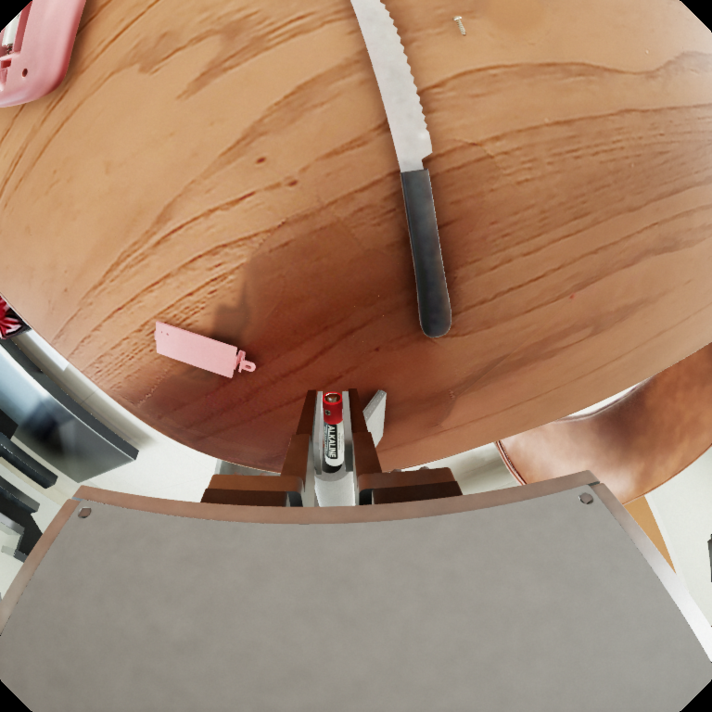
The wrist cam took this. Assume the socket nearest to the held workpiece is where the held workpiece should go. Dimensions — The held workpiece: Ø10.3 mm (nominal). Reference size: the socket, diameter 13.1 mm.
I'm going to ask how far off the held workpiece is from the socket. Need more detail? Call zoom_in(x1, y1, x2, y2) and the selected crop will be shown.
zoom_in(290, 420, 390, 520)
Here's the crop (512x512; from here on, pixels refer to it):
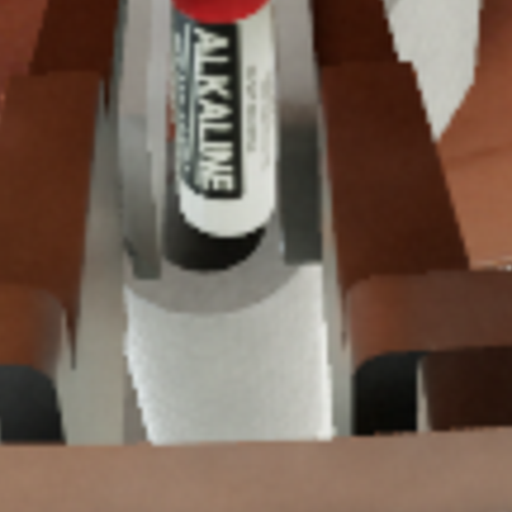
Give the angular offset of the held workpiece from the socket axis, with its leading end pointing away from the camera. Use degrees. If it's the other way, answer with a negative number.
-11
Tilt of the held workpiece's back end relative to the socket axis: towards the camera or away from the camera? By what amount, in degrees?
away, 11°
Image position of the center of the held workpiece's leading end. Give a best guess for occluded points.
[227, 202]
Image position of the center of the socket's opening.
[206, 221]
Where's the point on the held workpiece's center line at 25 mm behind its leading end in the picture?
[221, 33]
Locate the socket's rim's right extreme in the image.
[265, 214]
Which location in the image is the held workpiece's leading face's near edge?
[233, 237]
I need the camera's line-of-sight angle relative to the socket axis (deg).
31°
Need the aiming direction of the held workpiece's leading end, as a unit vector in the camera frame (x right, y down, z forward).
[-0.02, 0.87, 0.50]
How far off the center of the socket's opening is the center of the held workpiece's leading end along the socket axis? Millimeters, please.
4.0 mm
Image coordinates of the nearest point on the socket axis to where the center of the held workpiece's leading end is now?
[203, 202]
